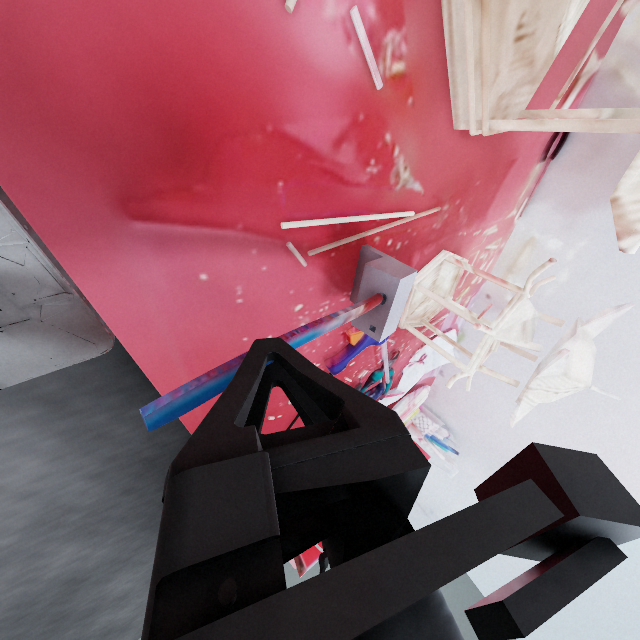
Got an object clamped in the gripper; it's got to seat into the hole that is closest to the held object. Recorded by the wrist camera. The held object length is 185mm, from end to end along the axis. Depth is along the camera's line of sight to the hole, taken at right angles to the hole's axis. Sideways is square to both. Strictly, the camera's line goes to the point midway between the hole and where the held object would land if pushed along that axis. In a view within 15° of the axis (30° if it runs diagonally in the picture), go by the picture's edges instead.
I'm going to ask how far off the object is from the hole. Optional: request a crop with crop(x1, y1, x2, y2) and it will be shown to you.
crop(320, 240, 420, 340)
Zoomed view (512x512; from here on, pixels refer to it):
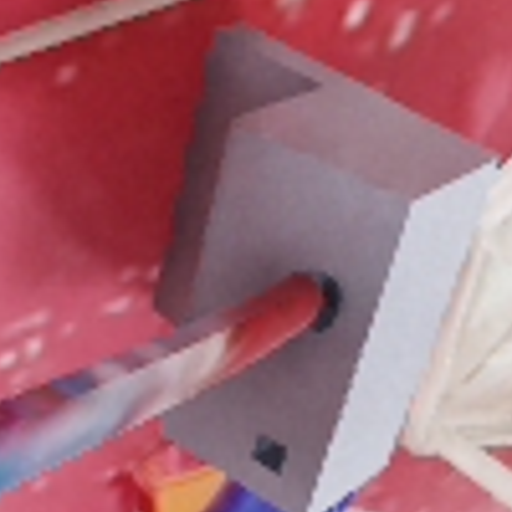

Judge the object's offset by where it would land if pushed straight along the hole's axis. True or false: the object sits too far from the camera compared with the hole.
True

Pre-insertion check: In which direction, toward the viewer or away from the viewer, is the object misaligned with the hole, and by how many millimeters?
Away from the viewer, 2.6 mm

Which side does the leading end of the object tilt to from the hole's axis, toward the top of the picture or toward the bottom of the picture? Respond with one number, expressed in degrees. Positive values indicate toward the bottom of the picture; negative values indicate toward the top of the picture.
1

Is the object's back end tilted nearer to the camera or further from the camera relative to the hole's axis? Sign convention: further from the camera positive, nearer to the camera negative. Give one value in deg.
-5
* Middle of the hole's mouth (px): (315, 300)
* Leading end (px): (299, 299)
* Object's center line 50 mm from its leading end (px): (136, 384)
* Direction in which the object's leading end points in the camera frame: [0.66, -0.32, 0.68]
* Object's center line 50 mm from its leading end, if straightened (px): (120, 396)
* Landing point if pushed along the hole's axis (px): (300, 298)
